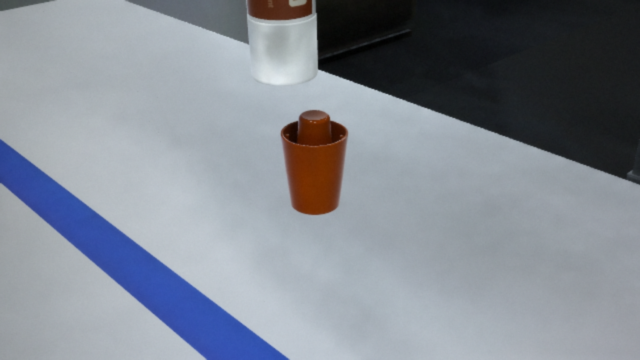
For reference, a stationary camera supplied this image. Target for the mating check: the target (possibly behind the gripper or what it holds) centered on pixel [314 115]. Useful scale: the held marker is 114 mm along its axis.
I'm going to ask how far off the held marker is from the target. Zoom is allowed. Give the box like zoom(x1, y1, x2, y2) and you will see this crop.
zoom(200, 0, 400, 200)
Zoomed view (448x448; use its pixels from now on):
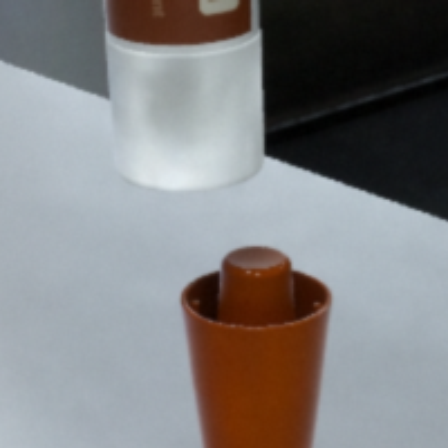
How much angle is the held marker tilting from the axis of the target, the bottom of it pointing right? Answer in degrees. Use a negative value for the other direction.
1
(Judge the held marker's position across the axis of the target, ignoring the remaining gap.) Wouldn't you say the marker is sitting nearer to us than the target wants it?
Yes
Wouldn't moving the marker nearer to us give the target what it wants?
No
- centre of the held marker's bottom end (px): [189, 165]
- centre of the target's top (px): [255, 257]
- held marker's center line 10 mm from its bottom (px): [185, 84]
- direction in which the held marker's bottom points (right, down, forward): [0.02, 0.87, 0.49]
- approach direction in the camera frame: [0.01, 0.88, 0.48]
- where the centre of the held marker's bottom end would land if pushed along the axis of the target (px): [192, 267]
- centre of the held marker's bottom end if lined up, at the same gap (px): [254, 156]
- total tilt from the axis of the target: 1°
